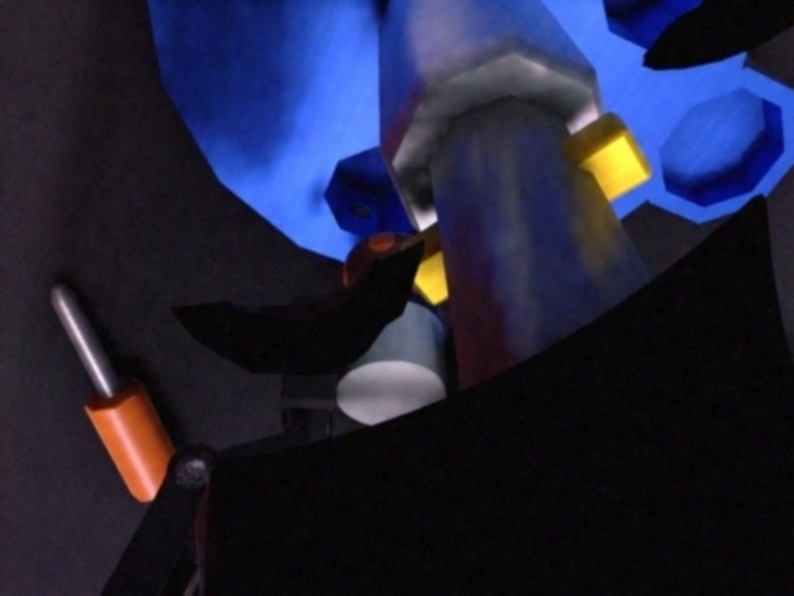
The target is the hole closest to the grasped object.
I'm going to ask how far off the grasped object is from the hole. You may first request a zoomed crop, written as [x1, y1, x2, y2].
[160, 100, 550, 490]
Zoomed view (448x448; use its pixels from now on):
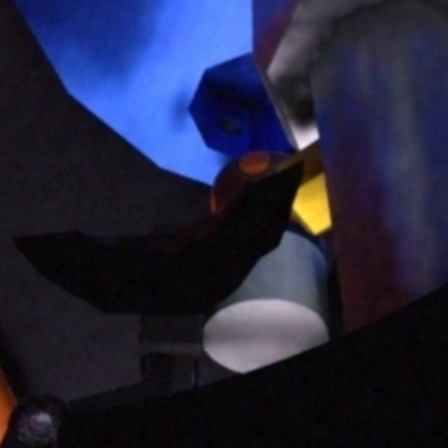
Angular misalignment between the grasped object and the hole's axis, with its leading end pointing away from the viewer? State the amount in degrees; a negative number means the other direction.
-10
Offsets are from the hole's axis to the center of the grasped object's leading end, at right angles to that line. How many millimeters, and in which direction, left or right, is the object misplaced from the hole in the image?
2.4 mm, right
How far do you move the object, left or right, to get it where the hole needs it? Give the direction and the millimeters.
2.4 mm left
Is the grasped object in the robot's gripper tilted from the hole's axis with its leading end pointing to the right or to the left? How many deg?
right, 2 degrees
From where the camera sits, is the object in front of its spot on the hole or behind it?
behind
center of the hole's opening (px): [250, 109]
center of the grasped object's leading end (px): [266, 187]
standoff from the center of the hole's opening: 5.5 mm
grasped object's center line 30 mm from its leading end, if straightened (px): [270, 307]
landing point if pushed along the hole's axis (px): [266, 169]
